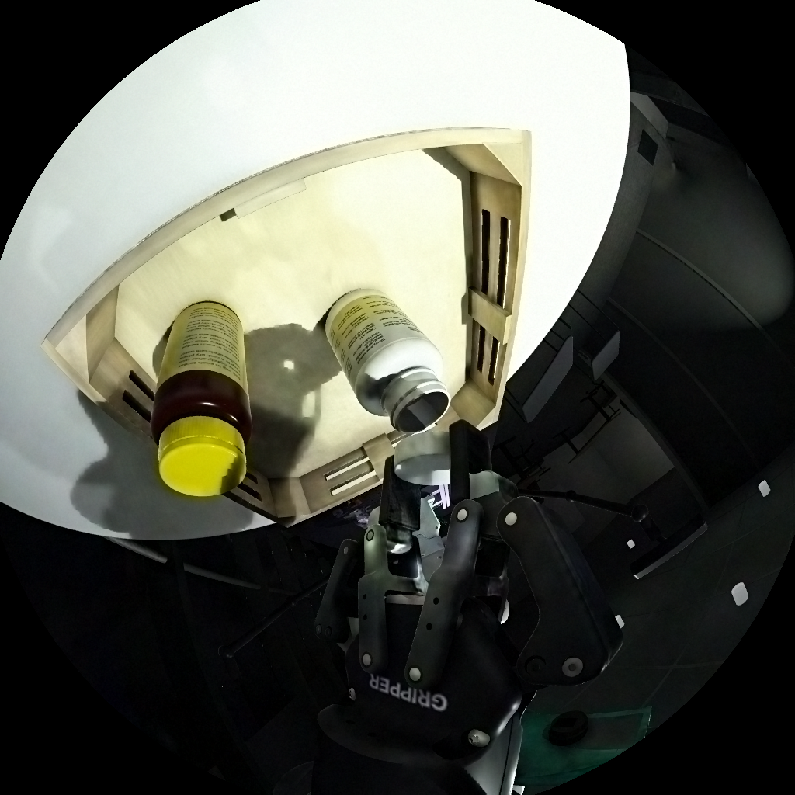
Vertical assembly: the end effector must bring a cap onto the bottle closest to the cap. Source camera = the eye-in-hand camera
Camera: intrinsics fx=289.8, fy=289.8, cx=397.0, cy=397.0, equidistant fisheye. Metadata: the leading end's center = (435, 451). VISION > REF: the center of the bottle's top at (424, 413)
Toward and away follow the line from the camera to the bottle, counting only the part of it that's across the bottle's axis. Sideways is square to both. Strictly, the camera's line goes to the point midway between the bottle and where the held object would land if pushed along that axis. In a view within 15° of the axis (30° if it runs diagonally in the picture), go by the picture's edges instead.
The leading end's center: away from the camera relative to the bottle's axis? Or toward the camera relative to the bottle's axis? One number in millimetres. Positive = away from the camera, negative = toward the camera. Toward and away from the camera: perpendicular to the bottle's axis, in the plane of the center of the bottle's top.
-3
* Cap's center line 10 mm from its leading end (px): (435, 469)
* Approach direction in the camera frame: [-0.43, -0.68, 0.59]
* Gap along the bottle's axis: 24 mm
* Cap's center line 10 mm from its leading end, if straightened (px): (445, 467)
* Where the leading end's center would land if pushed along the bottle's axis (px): (413, 417)
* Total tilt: 27.8°
